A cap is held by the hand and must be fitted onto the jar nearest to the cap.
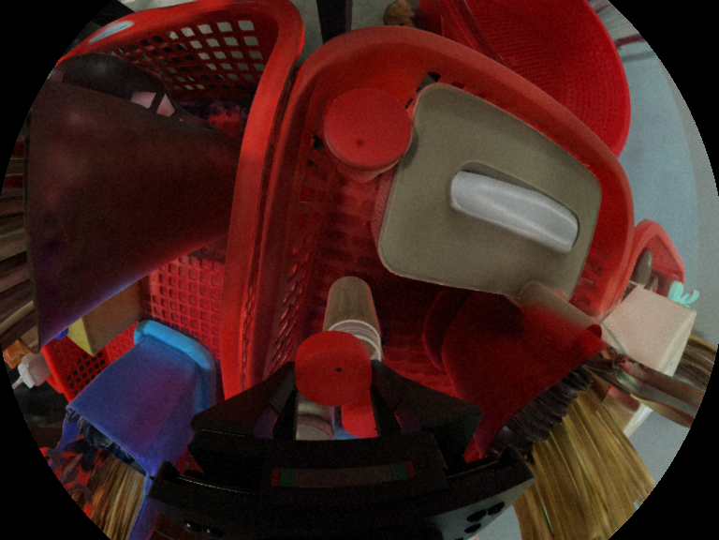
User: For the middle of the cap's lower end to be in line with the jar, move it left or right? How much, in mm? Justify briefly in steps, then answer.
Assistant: Leading end at (332, 361), jar at (352, 359)
Gap along the axis ≈ 4.0 mm
Pushed straight on, it lands at (333, 357)
Its miss has a component of 19.3 px left
Scale that way ≈ 1.7 px/mm
Offset = 19.3 / 1.7 = 11.4 mm
So: 11.4 mm right

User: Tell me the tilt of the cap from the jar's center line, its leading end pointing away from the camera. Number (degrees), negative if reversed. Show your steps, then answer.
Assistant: Leading end at (332, 361)
10 mm back along its center line: (333, 372)
If it were straight, that would be at (332, 373)
The difference has a component of 0.2 px closer to the camera
At about 1.37 px/mm, that's 0.2 / 1.37 = 0.1 mm
Its rear end leans asin(0.1 / 10) = 1° that way, so its leading end points farther from the camera
So: 1

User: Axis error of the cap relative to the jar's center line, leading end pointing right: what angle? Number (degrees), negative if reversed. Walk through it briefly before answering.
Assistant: Leading end at (332, 361)
10 mm back along its center line: (333, 372)
If it were straight, that would be at (332, 373)
The difference has a component of 1.3 px right
At about 1.85 px/mm, that's 1.3 / 1.85 = 0.7 mm
Its rear end leans asin(0.7 / 10) = 4° that way, so its leading end points left
So: -4

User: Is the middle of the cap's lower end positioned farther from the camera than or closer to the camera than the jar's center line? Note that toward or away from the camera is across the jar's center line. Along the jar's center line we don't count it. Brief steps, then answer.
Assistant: Leading end at (332, 361), jar at (352, 359)
Gap along the axis ≈ 4.0 mm
Pushed straight on, it lands at (333, 357)
Its miss has a component of 1.8 px closer to the camera
Scale that way ≈ 1.33 px/mm
Offset = 1.8 / 1.33 = 1.4 mm
So: Closer
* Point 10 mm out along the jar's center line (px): (352, 370)
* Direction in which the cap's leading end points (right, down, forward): [-0.12, -0.29, 0.95]
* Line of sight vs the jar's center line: 38°
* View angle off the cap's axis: 37°
